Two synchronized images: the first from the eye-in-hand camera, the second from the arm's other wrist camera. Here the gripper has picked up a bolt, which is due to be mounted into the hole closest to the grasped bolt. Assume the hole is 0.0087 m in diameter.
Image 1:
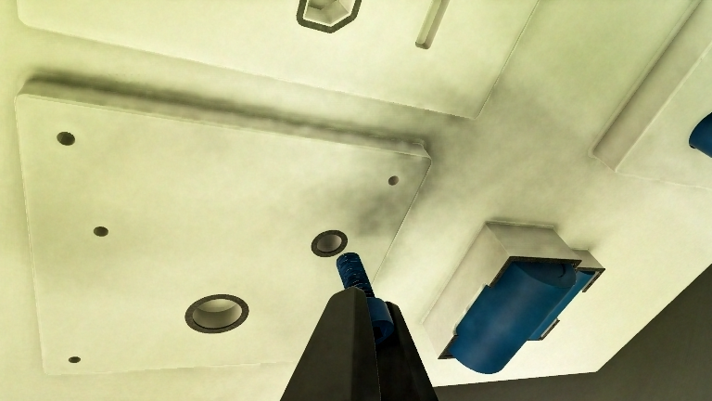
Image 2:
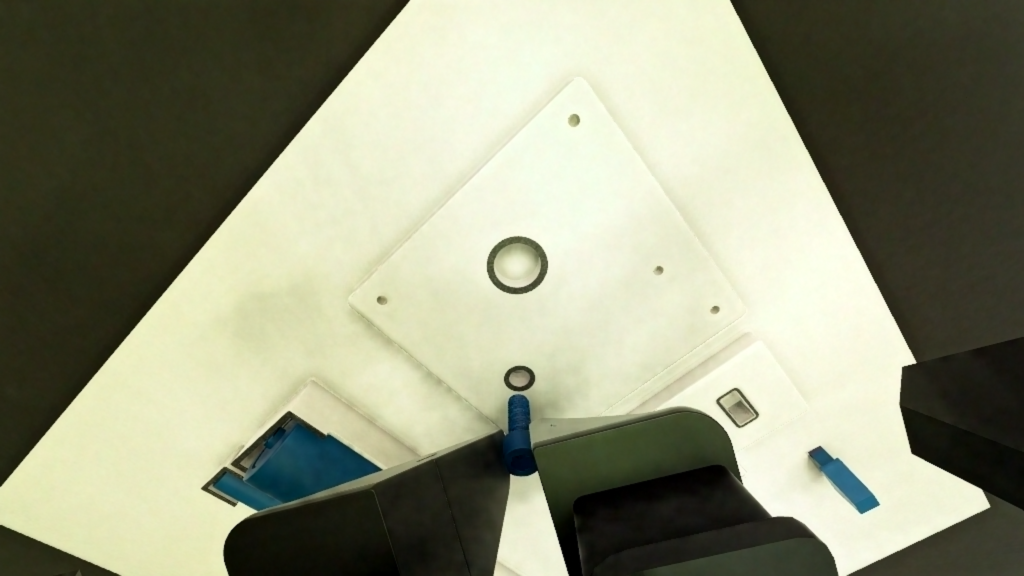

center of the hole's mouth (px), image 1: (329, 244)
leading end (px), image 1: (347, 259)
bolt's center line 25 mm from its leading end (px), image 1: (369, 322)
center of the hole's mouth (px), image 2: (519, 378)
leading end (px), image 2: (518, 402)
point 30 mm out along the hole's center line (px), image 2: (525, 433)
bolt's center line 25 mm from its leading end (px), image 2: (522, 453)
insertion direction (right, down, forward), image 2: [-0.05, -0.38, 0.92]
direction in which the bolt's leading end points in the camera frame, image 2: [-0.03, -0.38, 0.92]
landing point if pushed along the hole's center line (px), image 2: (517, 386)
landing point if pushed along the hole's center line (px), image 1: (340, 240)

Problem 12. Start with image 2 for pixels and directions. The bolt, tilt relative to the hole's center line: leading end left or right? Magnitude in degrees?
right, 0.7°

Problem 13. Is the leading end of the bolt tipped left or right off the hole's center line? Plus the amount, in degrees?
right, 0.7°

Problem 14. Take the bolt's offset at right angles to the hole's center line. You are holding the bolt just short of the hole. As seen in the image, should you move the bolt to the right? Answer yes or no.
Yes

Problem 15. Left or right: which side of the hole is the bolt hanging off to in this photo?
left

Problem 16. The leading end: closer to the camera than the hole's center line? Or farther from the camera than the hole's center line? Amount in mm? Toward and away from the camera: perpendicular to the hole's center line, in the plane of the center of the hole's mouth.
farther, 3.8 mm

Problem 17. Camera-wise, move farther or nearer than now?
Nearer
